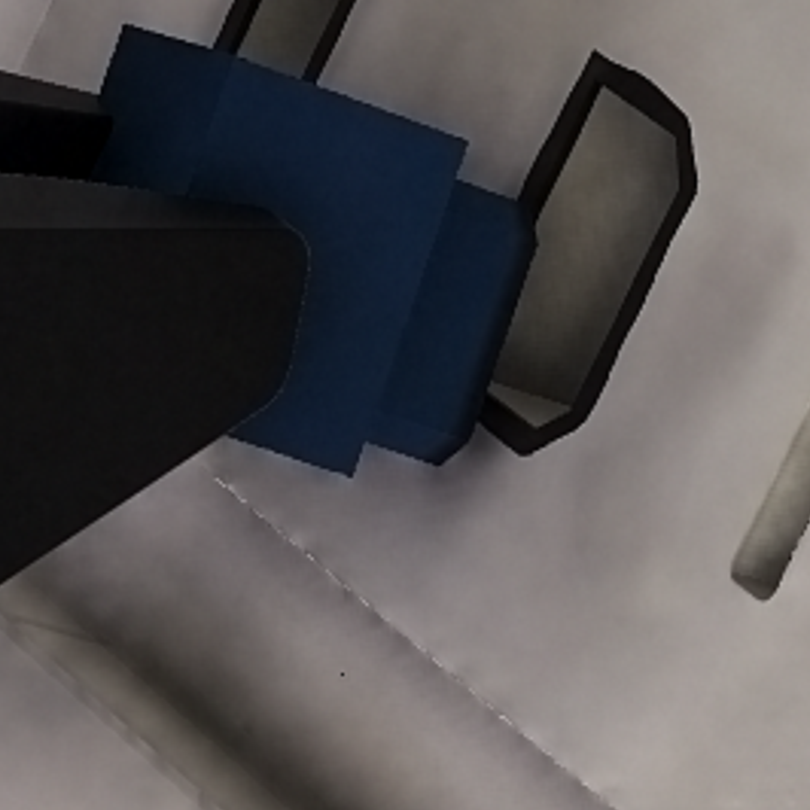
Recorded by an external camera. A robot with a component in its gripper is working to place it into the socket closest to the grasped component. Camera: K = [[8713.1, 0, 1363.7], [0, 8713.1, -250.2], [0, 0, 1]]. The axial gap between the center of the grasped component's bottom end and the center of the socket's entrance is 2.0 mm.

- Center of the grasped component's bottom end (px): (466, 330)
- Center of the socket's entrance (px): (574, 261)
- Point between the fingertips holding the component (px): (213, 263)
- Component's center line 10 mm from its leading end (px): (339, 285)
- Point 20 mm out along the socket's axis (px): (319, 175)
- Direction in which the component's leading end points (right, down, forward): [0.69, 0.31, 0.65]
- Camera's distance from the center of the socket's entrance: 52.7 cm
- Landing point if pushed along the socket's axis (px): (491, 338)

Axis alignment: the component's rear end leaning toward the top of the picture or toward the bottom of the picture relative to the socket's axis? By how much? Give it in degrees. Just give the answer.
Up, 0.9°

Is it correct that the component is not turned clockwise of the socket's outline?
Yes

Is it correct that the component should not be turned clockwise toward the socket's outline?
No

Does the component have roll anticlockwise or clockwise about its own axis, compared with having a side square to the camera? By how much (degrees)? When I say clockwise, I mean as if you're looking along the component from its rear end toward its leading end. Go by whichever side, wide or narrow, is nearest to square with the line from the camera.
Anticlockwise, 0.9°

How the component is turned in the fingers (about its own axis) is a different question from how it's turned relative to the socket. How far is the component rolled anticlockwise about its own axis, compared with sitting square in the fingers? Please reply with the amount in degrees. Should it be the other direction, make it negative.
+13.0

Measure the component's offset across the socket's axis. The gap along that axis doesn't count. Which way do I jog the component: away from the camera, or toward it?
toward

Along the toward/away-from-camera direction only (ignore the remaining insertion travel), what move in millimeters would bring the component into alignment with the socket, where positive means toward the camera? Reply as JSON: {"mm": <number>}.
{"mm": 5.3}
